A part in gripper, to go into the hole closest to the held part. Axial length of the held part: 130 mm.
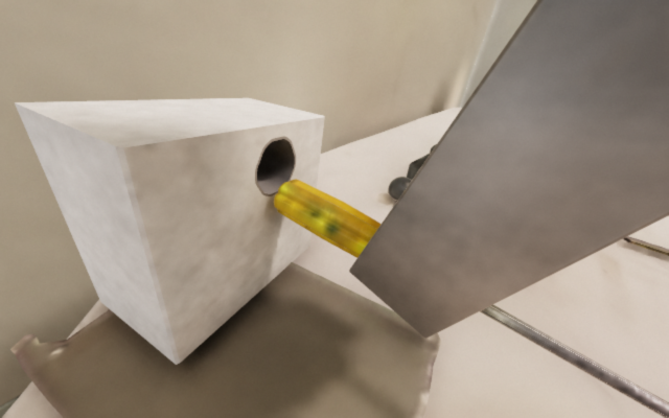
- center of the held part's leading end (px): [284, 194]
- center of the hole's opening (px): [277, 168]
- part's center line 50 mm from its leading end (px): [431, 277]
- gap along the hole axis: 2.5 mm
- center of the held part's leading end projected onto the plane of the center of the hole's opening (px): [278, 192]

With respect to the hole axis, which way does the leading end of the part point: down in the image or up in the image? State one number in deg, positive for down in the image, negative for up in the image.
-7

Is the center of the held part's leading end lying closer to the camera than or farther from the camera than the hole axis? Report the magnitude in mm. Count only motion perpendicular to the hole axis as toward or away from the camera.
farther, 5.0 mm

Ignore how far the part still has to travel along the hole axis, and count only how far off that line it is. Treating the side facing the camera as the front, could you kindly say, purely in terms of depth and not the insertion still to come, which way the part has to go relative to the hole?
Toward the front

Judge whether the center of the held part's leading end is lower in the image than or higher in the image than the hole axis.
lower

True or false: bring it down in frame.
False

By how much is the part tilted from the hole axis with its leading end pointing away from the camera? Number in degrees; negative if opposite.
4

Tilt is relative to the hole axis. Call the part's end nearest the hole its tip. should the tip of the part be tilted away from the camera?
no
